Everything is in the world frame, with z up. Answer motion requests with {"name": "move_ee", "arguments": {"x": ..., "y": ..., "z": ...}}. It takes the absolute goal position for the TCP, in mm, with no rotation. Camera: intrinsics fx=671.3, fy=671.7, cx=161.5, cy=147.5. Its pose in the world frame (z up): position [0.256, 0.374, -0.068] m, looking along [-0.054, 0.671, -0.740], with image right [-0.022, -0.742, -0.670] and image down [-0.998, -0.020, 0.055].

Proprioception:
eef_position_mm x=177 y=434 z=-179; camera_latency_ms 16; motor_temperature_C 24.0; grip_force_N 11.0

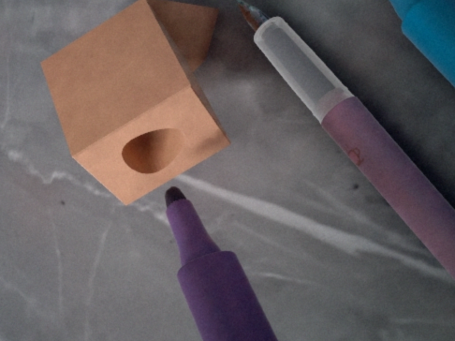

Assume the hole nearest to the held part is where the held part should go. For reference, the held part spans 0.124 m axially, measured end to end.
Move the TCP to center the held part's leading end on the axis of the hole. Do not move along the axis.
{"name": "move_ee", "arguments": {"x": 180, "y": 432, "z": -175}}
